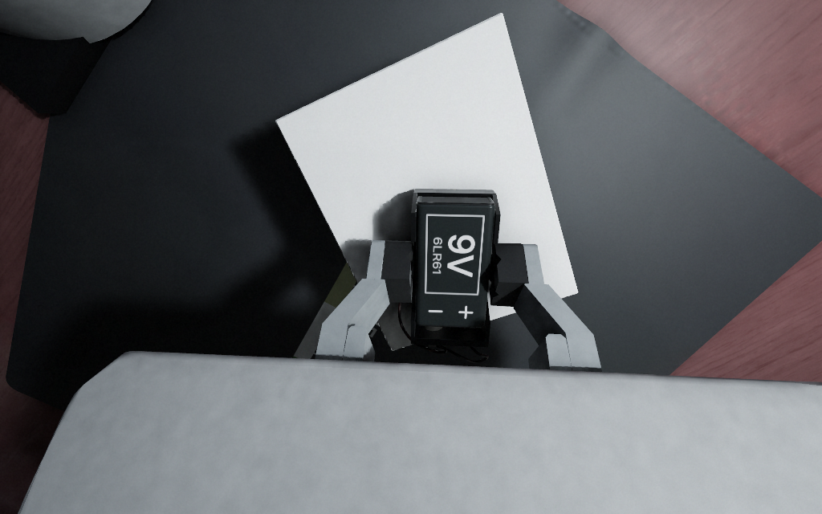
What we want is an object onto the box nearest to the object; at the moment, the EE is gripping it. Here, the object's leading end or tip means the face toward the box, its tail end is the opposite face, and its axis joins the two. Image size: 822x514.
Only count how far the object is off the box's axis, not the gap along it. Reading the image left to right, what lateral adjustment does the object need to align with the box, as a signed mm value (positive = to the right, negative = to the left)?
-4 mm

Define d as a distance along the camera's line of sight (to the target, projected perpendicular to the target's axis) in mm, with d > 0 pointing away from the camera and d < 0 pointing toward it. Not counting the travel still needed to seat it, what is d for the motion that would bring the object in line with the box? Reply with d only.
-18
